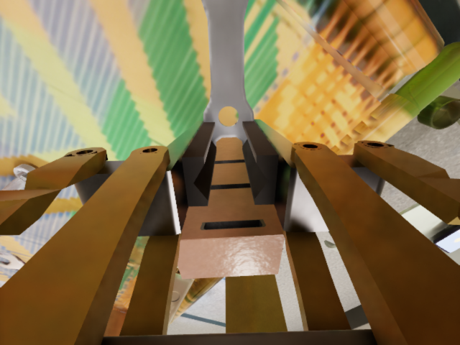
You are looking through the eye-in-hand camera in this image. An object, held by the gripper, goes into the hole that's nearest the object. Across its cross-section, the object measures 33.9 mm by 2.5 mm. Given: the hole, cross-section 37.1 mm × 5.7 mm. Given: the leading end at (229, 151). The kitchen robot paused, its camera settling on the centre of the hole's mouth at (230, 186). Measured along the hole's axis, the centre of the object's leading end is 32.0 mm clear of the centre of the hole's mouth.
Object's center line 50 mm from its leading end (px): (227, 72)
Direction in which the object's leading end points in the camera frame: [0.03, 0.86, 0.50]
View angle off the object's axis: 66 deg
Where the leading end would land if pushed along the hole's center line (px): (231, 186)
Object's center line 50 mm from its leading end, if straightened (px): (225, 72)
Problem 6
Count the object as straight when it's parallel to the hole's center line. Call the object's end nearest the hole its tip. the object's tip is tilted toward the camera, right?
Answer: yes
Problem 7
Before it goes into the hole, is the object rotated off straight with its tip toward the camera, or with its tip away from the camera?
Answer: It's rotated with its tip toward the camera.
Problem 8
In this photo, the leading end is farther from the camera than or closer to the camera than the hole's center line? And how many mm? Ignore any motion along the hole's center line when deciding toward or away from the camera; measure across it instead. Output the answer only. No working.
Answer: Closer, 0.2 mm
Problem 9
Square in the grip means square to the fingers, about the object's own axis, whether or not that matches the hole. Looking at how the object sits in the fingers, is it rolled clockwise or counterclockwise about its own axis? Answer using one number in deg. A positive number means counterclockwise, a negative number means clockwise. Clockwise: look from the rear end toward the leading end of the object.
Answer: -1
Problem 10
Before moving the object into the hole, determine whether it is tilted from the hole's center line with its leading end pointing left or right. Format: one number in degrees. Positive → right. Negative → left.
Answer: -1
